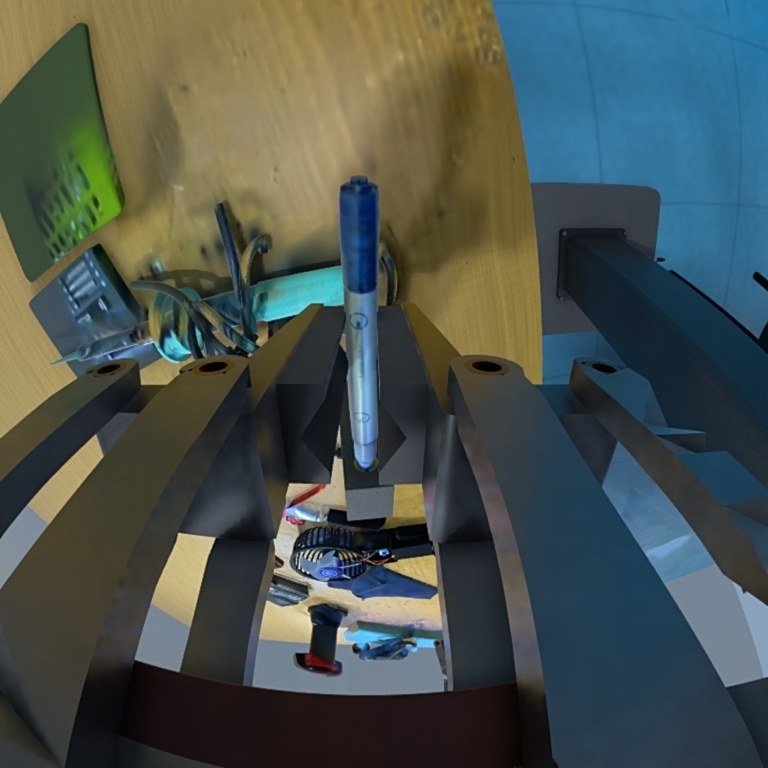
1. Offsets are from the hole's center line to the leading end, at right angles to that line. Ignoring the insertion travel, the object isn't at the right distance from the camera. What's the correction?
Move it farther from the camera.
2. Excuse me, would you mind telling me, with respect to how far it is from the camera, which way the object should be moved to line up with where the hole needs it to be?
Farther from the camera
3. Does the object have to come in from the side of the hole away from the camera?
No
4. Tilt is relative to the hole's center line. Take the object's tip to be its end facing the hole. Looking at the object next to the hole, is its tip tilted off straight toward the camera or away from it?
Its tip is tilted off away from the camera.
